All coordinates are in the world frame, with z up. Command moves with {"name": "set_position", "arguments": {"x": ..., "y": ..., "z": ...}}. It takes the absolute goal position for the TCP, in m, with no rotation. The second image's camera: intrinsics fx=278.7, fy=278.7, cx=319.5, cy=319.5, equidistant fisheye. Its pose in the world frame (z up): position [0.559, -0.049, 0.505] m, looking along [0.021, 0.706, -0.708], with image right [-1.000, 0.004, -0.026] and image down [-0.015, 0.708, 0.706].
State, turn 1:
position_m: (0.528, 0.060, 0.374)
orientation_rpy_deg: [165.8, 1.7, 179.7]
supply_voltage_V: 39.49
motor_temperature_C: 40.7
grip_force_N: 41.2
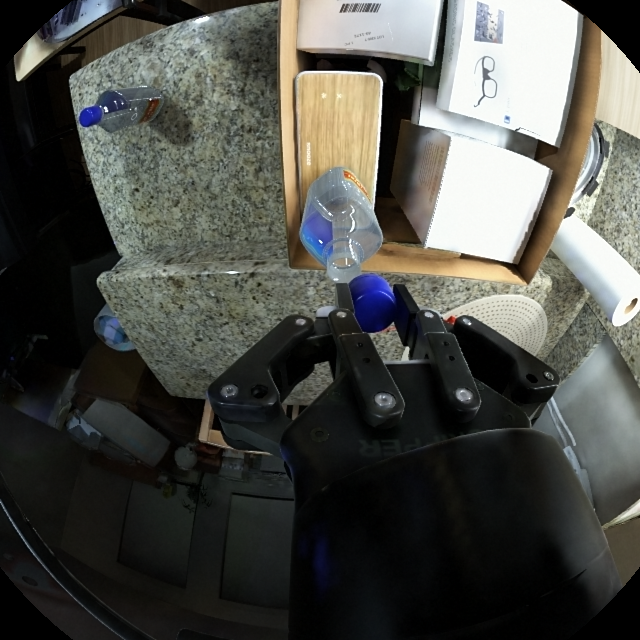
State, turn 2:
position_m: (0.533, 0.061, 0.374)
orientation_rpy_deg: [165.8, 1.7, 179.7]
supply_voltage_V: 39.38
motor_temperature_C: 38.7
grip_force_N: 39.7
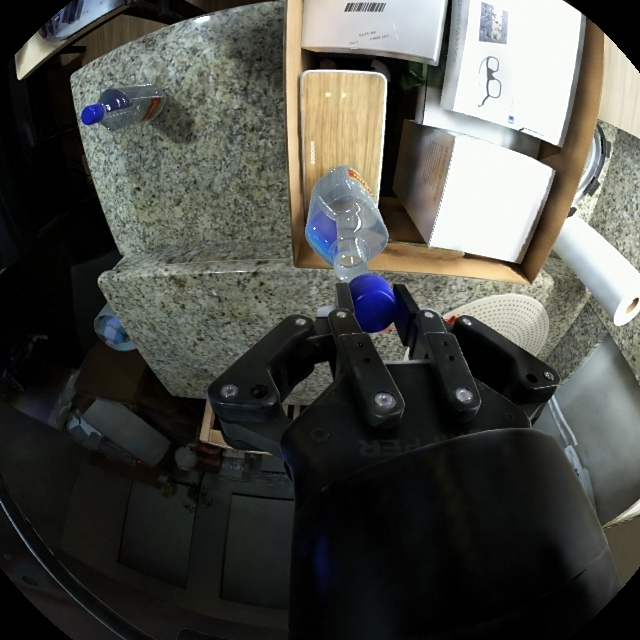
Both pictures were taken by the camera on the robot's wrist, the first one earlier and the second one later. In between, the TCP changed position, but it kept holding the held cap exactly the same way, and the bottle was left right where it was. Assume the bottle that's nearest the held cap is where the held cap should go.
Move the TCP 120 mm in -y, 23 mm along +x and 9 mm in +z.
{"name": "set_position", "arguments": {"x": 0.556, "y": -0.059, "z": 0.383}}
